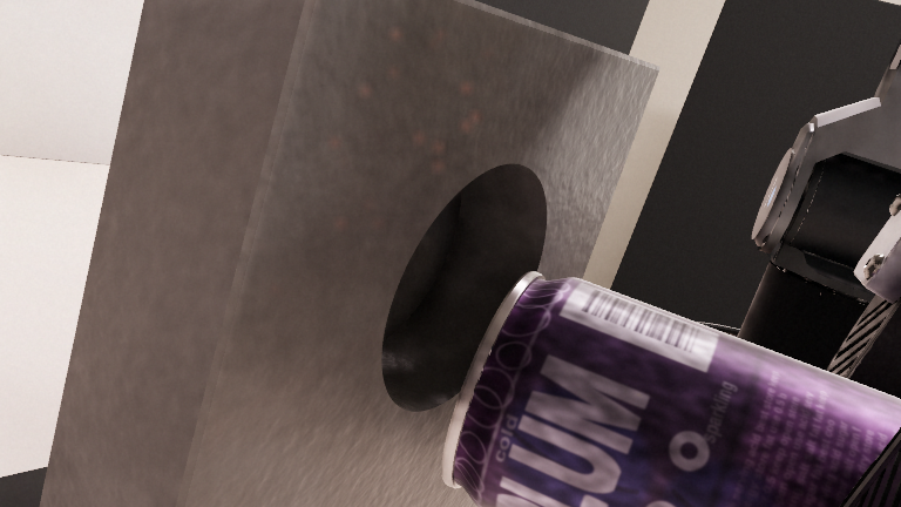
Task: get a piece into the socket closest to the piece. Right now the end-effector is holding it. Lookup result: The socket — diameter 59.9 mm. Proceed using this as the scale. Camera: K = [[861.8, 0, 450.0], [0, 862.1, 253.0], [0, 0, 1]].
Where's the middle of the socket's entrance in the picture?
[472, 291]
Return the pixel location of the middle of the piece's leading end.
[489, 375]
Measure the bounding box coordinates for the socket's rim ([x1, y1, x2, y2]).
[382, 163, 546, 411]
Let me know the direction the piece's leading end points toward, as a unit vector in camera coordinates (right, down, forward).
[-0.89, -0.34, 0.29]
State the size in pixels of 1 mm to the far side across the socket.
2.0
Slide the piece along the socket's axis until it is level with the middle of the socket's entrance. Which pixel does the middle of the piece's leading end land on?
[464, 361]
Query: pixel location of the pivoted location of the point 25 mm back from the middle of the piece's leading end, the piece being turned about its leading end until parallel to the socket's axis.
[581, 428]
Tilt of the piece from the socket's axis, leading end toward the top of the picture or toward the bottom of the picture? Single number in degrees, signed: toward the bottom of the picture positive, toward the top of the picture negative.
6
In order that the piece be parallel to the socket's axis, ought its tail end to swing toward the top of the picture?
No
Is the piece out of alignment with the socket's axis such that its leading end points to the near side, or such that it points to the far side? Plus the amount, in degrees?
12 degrees to the near side
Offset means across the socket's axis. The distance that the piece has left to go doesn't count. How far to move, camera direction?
14.1 mm toward the camera.
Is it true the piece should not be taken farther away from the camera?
Yes
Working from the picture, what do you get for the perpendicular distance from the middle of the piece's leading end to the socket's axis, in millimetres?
20.6
